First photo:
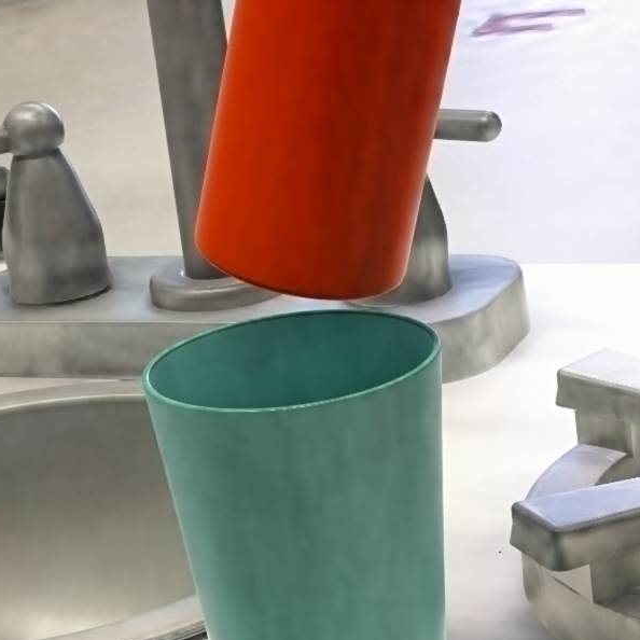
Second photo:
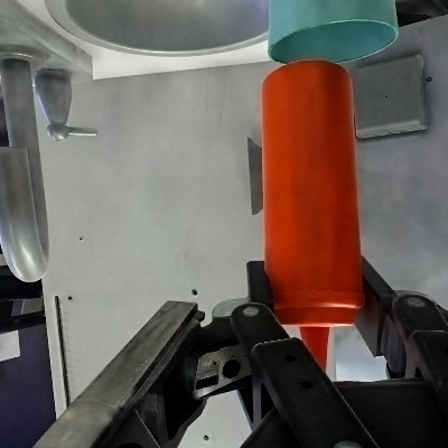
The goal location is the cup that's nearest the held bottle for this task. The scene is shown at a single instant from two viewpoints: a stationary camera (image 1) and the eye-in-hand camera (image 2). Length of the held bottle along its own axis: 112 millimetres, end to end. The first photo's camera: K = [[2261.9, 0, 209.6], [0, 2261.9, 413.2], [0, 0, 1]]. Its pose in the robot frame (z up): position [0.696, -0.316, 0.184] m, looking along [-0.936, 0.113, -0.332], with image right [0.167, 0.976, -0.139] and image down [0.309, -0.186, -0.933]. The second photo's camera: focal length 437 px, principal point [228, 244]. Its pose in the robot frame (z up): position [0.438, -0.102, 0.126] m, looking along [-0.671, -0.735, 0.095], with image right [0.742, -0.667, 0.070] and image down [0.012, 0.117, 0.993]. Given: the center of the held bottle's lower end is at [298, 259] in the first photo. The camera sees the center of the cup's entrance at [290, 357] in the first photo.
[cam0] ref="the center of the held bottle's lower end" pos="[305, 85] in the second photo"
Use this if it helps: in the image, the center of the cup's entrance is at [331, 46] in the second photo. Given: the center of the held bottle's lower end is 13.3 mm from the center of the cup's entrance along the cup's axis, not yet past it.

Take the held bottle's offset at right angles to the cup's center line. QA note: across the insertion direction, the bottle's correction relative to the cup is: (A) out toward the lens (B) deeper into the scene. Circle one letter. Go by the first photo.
A
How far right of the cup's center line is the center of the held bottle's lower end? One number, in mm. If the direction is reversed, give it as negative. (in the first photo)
3.5
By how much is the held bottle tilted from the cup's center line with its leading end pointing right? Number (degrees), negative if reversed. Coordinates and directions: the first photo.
-17
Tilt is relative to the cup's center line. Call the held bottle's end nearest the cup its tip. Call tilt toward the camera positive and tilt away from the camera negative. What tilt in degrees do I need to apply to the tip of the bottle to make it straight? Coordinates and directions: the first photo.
+6°
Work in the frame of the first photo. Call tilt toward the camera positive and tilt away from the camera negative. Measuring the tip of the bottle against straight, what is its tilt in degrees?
-6°
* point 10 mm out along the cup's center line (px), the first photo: [282, 298]
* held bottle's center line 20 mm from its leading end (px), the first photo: [320, 143]
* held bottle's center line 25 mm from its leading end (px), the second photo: [307, 144]
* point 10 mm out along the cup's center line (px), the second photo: [332, 73]
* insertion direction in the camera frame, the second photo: [-0.07, -0.99, -0.10]
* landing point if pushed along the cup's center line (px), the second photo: [303, 50]
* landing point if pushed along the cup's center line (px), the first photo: [308, 335]
